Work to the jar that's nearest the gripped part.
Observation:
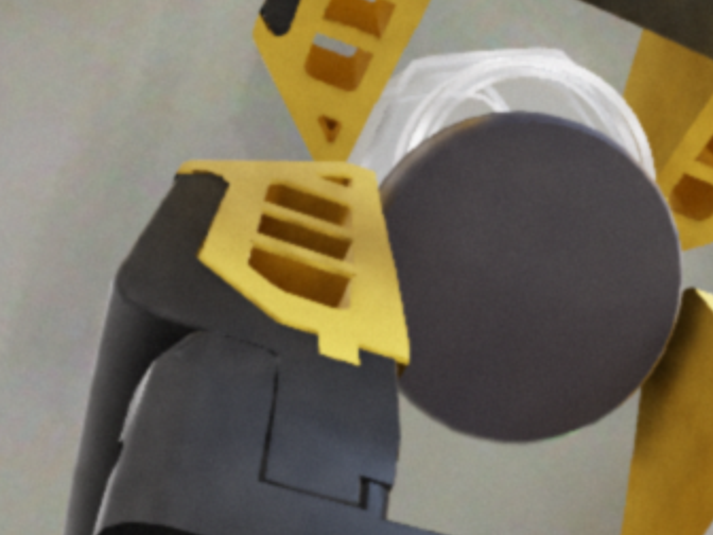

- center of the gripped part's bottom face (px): [514, 275]
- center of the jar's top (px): [535, 186]
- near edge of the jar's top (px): [403, 172]
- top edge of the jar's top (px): [548, 54]
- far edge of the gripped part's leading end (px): [664, 288]
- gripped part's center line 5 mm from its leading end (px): [523, 280]
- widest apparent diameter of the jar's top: 266 px
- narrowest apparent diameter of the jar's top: 249 px
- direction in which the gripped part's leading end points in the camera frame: [-0.23, -0.17, 0.96]
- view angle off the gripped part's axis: 17°
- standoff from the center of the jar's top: 9.7 mm
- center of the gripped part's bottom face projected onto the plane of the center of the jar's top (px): [497, 271]
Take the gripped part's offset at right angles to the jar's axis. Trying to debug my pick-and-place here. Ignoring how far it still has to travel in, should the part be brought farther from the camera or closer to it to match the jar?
Farther
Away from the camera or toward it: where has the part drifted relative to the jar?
Toward it
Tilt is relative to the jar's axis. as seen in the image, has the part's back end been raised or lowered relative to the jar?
it's been lowered.
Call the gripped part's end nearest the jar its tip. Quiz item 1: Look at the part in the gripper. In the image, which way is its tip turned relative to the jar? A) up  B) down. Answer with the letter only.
A
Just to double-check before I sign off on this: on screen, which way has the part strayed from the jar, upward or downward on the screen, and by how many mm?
Downward, 14.3 mm
